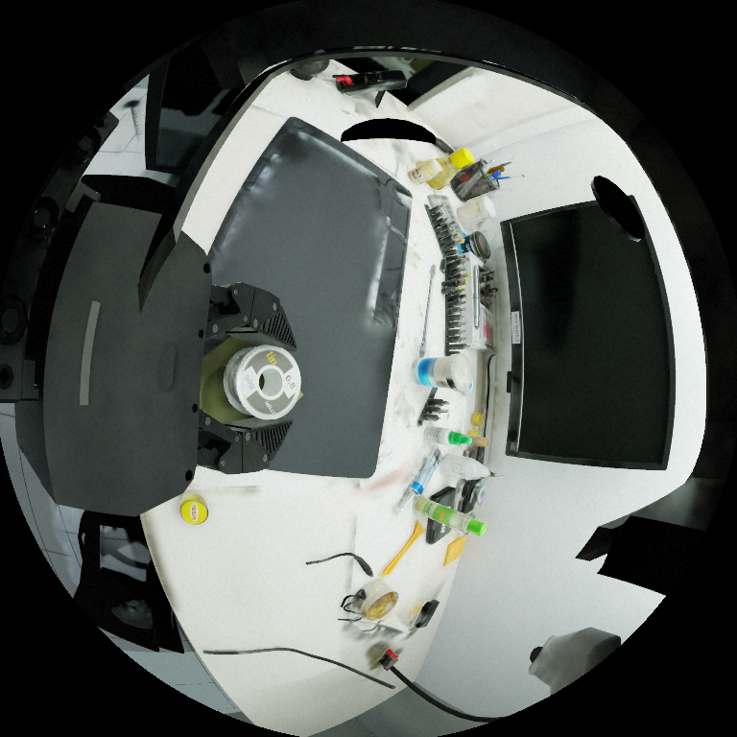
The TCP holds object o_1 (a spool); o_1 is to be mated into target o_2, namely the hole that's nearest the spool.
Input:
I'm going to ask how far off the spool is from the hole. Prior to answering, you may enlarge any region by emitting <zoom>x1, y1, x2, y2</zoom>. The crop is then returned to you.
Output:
<zoom>180, 270, 350, 440</zoom>
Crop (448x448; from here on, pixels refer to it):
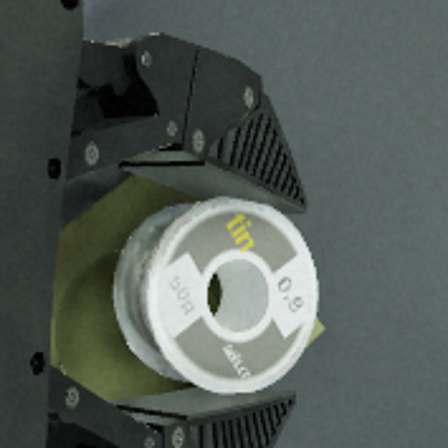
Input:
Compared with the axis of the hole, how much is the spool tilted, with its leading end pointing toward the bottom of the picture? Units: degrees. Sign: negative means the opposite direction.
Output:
-1
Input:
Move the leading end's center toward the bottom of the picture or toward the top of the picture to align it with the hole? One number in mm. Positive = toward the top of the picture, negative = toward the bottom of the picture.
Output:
-15
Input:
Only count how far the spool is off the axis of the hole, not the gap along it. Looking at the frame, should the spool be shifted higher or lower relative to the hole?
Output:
Lower
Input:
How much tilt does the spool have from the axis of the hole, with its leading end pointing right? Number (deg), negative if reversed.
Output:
-13
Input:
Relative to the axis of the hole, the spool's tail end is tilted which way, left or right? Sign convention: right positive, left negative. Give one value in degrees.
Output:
13
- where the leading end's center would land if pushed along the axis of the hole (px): [188, 292]
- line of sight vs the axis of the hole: 10 degrees
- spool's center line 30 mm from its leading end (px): [238, 297]
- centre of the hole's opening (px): [140, 337]
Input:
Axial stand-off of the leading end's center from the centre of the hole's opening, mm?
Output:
Unclear from nearly end-on: roughly 0 to 20 mm. A look from the side would help.
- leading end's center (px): [193, 292]
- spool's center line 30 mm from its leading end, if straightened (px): [216, 295]
